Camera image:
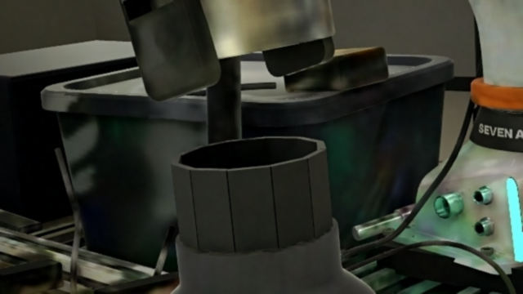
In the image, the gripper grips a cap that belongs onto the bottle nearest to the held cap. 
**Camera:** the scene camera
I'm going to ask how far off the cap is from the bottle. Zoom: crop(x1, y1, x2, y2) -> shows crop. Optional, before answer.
crop(120, 0, 390, 270)
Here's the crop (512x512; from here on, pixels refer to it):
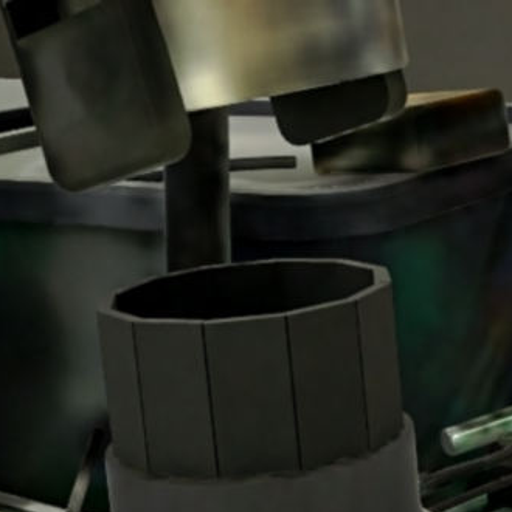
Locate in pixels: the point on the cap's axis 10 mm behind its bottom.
[224, 28]
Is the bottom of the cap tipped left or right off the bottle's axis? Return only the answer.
Right
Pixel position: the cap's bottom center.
[237, 97]
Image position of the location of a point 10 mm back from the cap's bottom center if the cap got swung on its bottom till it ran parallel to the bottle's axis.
[230, 28]
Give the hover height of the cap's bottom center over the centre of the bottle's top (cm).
2.8
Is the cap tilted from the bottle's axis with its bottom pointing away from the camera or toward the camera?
Toward
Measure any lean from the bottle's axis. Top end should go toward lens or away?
toward
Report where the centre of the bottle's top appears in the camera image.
[243, 287]
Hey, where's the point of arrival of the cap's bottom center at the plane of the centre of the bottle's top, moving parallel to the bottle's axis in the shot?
[255, 289]
